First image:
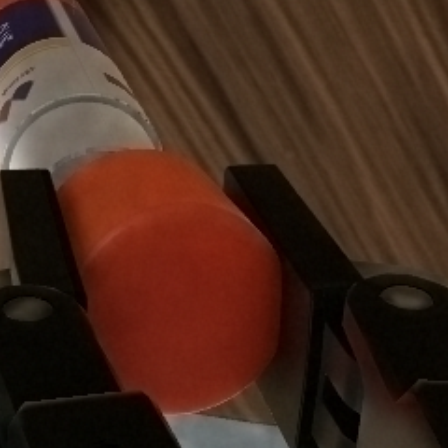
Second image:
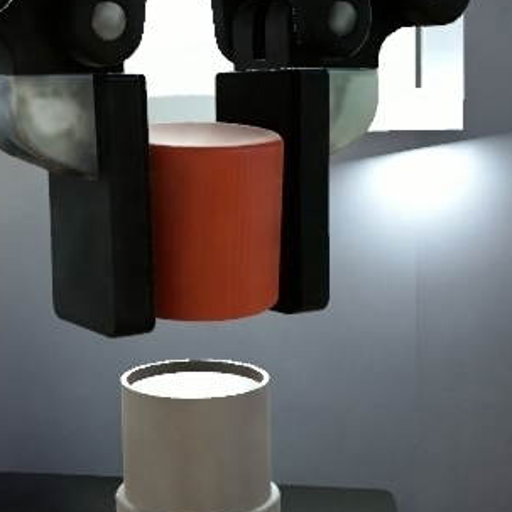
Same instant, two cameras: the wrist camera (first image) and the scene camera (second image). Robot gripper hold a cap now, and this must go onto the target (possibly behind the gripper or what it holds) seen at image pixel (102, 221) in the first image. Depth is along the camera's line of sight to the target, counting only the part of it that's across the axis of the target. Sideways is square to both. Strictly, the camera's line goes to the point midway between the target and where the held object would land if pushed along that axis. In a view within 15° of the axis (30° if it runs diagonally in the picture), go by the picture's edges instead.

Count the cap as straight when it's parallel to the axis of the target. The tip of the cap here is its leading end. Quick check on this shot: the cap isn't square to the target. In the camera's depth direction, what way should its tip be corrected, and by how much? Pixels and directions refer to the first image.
Toward the camera, 6°

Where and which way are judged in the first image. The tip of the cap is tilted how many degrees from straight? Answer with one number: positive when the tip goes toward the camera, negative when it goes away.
-6°

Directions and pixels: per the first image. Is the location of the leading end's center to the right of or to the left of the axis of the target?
right

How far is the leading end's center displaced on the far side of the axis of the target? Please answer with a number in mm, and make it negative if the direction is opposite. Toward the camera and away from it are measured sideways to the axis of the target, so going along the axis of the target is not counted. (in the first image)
-1.9

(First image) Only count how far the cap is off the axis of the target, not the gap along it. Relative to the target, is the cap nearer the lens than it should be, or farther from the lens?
Nearer

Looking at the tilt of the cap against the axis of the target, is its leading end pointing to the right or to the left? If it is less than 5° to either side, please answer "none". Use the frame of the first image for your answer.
none

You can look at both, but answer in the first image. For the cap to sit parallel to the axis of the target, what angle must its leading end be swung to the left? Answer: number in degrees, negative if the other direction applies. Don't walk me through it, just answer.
-3
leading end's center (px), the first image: (135, 243)
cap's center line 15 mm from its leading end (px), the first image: (159, 282)
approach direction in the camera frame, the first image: [-0.07, -0.36, 0.93]
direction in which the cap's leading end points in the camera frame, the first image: [-0.08, -0.25, 0.96]
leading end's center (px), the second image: (191, 295)
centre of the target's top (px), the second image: (194, 377)
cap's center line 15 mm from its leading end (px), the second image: (193, 201)
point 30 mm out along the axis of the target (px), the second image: (189, 191)
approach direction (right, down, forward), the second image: [0.04, 0.99, 0.15]
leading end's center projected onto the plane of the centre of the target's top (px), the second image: (193, 383)
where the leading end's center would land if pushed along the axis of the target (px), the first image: (116, 202)
